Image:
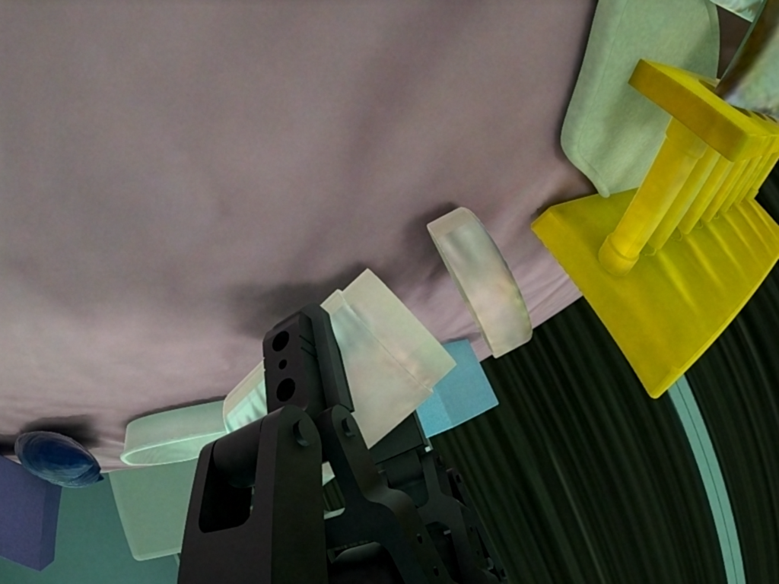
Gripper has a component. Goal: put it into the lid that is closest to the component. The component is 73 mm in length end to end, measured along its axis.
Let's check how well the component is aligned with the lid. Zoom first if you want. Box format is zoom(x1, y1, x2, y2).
zoom(280, 90, 570, 380)
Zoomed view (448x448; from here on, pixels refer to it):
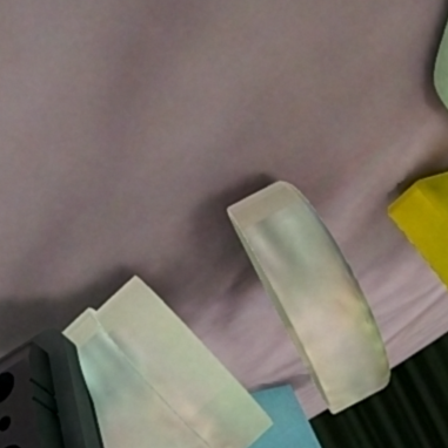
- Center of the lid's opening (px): (280, 311)
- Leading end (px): (204, 349)
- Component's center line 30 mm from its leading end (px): (108, 436)
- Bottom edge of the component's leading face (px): (272, 422)
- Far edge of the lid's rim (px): (277, 312)
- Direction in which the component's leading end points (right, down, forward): [0.73, -0.68, 0.03]
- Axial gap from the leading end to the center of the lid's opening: 19.4 mm
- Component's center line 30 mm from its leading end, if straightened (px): (93, 405)
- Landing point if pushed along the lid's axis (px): (279, 311)

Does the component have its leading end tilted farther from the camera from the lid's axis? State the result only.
Yes

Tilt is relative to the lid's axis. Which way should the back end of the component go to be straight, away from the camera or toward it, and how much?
Away from the camera, 9 degrees.
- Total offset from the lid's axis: 5.8 mm
